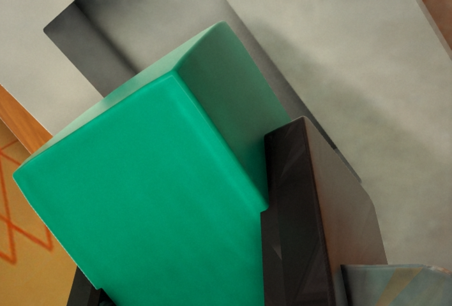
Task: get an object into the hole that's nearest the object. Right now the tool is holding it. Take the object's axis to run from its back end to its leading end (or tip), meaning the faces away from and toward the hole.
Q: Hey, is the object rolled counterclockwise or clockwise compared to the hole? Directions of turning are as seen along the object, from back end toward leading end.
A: clockwise
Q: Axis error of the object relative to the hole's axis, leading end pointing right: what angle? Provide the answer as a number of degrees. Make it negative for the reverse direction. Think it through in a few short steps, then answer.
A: Leading end at [251, 202]
20 mm back along its center line: [228, 270]
If it were straight, that would be at [243, 287]
The difference has a component of 18.2 px left
At about 6.87 px/mm, that's 18.2 / 6.87 = 2.6 mm
Its back end leans asin(2.6 / 20) = 7° that way, so its leading end points right
Final answer: 7
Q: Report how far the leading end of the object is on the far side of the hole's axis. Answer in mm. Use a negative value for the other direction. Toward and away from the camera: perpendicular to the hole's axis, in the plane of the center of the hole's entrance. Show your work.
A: Leading end at [251, 202], hole at [208, 109]
Gap along the axis ≈ 17.1 mm
Pushed straight in, it lands at [256, 150]
Its miss has a component of 32.1 px farther from the camera
Scale that way ≈ 4.28 px/mm
Offset = 32.1 / 4.28 = 7.5 mm
Final answer: 7.5
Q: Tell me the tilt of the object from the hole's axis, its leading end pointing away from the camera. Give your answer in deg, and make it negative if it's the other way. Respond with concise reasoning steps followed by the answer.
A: If it were straight, the object would be seen about 38° from end-on
It's seen about 31° from end-on
Its back end leans 38 - 31 = 7° closer to the camera, so its leading end points farther from the camera
Final answer: 7
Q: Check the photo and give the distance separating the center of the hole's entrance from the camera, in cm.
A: 10.8 cm
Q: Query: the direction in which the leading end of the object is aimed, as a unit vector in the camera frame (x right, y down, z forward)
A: [0.24, -0.41, 0.88]
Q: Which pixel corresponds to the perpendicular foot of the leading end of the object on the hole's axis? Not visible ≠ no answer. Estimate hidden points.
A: [195, 157]
